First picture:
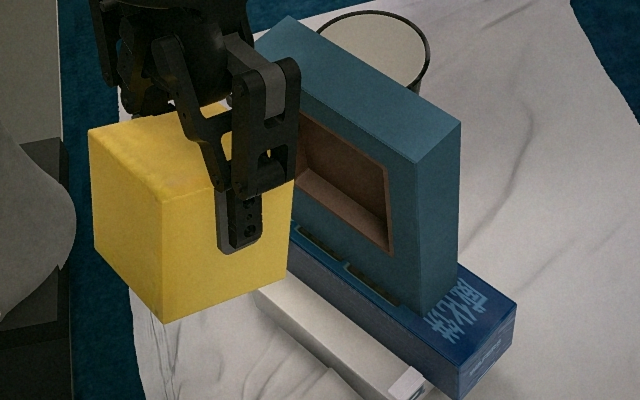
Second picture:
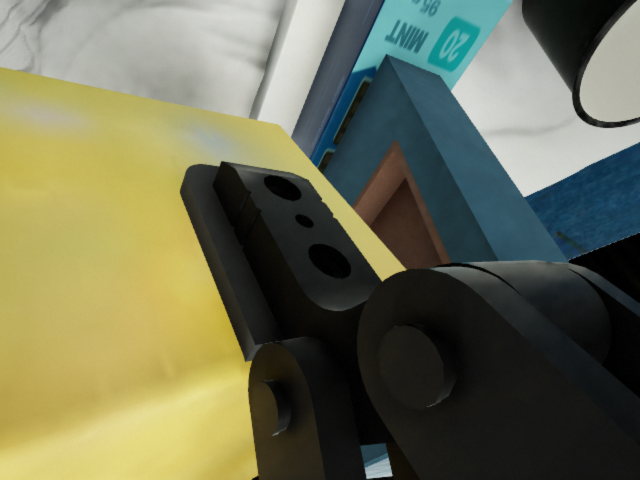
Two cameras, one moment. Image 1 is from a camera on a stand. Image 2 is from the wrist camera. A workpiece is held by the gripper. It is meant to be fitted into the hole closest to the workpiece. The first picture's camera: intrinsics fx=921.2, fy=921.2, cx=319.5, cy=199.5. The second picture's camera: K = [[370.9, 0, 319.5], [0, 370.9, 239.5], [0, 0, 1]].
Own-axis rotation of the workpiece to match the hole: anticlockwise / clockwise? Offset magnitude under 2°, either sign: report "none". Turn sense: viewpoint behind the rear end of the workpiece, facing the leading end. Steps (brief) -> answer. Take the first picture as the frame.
Across its leading end, its midline runs from [248, 243] to [254, 126]
Matched to the hole, that would run from [242, 237] to [260, 131]
So it's rolled about 9° anticlockwise
Final answer: Clockwise

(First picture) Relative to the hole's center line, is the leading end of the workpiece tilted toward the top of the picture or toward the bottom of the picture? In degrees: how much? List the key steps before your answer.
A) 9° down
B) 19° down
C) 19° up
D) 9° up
Leading end at [251, 187]
50 mm back along its center line: [164, 216]
If it were straight, that would be at [176, 251]
The difference has a component of 33.7 px toward the top of the picture
At about 2.08 px/mm, that's 33.7 / 2.08 = 16.2 mm
Its rear end leans asin(16.2 / 50) = 19° that way, so its leading end points toward the bottom of the picture
Final answer: B

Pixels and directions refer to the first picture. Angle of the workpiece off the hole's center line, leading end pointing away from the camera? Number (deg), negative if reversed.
14

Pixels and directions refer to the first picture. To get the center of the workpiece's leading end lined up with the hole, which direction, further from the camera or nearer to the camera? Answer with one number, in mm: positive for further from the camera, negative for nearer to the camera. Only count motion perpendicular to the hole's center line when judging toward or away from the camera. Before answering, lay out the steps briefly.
The first picture: leading end at [251, 187], hole at [333, 175]
The second picture: leading end at [289, 289], hole at [369, 281]
Let g be the gap along the axis, d the offset away from the first picture's camera, and s the offset downward in the first picture
s ≈ -23.6 mm
In the first picture it looks 34.8 mm out along the axis: 0.92 g + 0.38 d + 0.01 s = 34.8
In the second picture it looks 5.5 mm across the axis (down is positive): -1.0 d + 0.09 s = 5.5
Solving: g = 41.2 mm, d = -7.6 mm
Final answer: 7.6

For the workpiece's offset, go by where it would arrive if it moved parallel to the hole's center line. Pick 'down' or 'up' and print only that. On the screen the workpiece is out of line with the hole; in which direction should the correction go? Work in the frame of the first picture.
down

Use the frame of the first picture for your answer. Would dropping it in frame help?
Yes
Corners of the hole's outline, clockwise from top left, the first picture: [273, 93], [382, 168], [390, 253], [292, 181]
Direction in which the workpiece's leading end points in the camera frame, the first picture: [0.78, -0.28, 0.55]
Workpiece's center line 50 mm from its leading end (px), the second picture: [101, 321]
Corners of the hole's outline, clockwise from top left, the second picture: [394, 149], [466, 321], [344, 409], [320, 260]
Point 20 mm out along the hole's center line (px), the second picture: [324, 275]
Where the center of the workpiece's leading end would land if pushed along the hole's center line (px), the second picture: [403, 301]
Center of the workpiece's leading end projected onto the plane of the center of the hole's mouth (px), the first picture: [307, 138]

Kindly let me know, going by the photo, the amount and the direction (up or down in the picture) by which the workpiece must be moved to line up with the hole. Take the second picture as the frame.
Up, 6.0 mm

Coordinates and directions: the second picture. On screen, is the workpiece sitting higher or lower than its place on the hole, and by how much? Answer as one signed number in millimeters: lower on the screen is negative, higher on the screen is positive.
-6.0 mm
